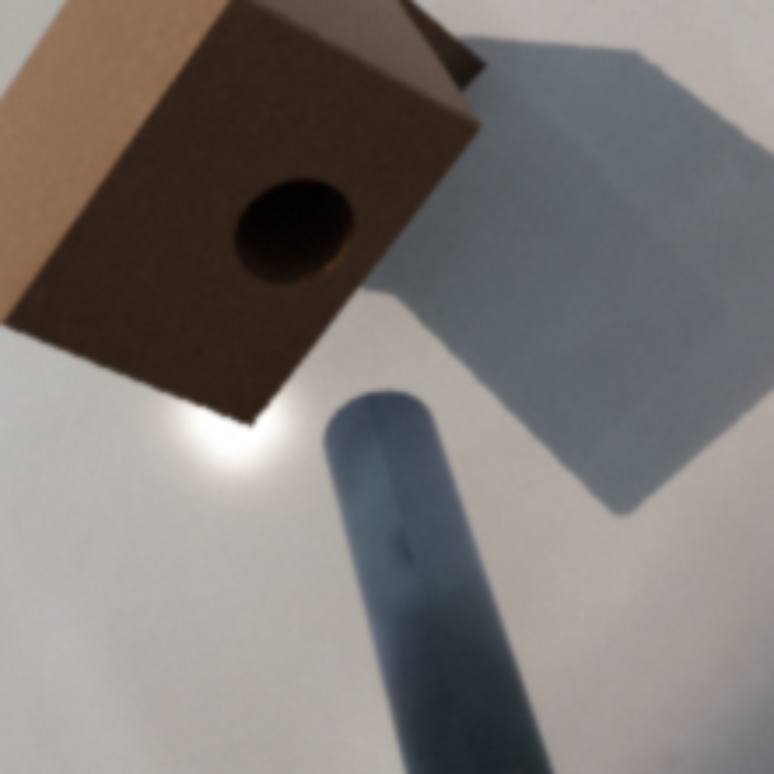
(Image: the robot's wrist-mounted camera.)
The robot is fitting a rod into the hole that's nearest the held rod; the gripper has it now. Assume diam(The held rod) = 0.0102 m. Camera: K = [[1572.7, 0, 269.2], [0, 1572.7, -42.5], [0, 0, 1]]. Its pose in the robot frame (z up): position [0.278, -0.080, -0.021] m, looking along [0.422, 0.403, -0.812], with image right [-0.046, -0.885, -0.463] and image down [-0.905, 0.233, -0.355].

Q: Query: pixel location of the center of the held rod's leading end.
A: (376, 426)

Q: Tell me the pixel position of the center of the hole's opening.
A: (295, 232)

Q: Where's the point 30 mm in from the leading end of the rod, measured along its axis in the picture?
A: (467, 735)

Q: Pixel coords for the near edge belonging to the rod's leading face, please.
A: (360, 388)

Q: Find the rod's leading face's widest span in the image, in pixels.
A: 115 px

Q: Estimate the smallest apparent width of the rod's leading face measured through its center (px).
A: 80 px

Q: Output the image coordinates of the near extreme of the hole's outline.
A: (275, 184)

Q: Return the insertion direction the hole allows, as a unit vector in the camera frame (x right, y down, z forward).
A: [-0.22, -0.40, 0.89]

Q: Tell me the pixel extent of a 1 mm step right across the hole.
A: 10.3

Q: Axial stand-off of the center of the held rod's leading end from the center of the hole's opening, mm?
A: 18.6 mm

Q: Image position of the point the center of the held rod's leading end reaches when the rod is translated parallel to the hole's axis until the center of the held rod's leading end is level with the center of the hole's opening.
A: (324, 301)

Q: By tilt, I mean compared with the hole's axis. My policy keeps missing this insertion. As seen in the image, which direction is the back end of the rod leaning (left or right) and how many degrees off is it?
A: Left, 5 degrees

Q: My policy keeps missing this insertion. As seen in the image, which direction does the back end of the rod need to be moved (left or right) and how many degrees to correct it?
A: Right, 5 degrees

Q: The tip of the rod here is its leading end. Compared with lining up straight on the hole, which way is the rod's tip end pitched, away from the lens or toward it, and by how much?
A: Toward the lens, 4°

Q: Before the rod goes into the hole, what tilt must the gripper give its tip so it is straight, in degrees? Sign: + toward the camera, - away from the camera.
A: -4°

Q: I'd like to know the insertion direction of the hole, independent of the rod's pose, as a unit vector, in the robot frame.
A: [0.75, 0.46, -0.48]

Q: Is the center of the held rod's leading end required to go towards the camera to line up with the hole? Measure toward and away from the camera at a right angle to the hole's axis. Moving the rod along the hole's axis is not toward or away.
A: Yes

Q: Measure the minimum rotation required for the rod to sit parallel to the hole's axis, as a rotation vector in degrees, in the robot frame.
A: [1, 3, 5]

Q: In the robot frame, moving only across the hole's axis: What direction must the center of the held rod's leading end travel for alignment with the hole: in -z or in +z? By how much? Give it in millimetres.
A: +z, 7.4 mm
